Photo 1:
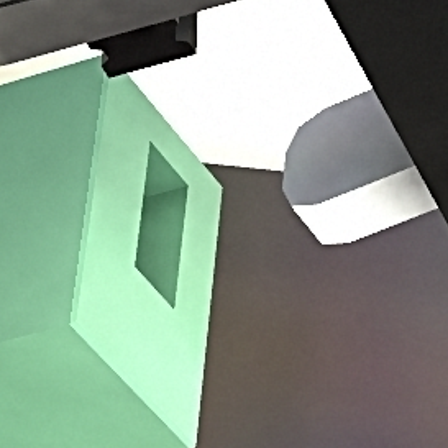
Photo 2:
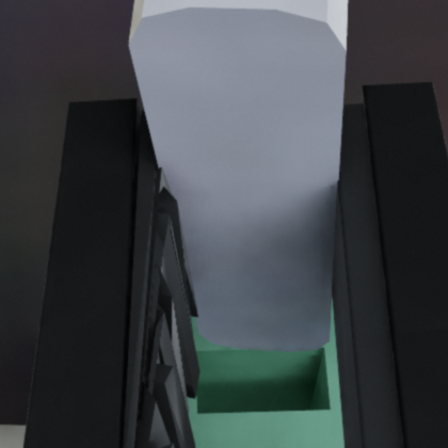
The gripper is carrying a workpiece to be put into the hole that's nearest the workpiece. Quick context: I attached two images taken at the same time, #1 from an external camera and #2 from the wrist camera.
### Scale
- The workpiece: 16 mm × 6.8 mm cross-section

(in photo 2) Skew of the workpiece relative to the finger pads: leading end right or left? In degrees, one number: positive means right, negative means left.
0
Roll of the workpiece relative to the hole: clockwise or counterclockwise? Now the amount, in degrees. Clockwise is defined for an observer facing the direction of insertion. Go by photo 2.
7° clockwise
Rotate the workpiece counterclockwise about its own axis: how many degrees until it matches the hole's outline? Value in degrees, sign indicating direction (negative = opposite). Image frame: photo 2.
+7
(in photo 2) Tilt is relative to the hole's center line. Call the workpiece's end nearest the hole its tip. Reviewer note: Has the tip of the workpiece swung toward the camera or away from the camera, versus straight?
The tip has swung 5° away from the camera.
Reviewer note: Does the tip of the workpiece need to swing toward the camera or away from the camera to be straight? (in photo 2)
The tip needs to swing 5° toward the camera.
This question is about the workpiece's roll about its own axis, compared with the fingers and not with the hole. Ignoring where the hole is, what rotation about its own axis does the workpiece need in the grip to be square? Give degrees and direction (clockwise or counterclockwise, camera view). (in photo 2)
6° counterclockwise
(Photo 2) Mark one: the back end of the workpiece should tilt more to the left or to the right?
right
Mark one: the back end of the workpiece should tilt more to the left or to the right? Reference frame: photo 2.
right
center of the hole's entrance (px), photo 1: [162, 224]
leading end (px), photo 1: [299, 189]
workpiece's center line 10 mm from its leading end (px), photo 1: [374, 159]
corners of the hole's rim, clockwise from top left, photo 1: [150, 140], [188, 185], [174, 310], [134, 266]
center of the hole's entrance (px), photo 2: [261, 379]
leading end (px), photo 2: [266, 324]
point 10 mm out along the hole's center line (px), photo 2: [265, 352]
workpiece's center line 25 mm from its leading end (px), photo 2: [260, 247]
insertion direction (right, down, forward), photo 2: [0.00, 0.54, 0.84]
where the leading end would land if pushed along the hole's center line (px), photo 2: [260, 377]
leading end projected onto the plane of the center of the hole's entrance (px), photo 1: [164, 225]
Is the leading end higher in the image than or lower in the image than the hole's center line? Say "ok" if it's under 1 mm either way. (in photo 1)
ok
